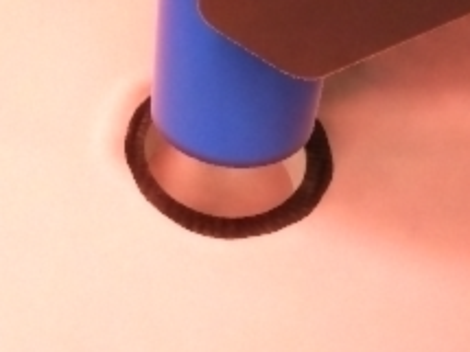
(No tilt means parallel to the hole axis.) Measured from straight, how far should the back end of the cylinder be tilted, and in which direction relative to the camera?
10°, toward the camera
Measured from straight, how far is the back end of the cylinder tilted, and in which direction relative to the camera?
10°, away from the camera
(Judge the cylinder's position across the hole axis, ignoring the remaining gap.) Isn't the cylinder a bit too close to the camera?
Yes
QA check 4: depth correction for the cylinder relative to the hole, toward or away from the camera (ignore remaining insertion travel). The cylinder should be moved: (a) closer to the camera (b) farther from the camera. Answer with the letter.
b
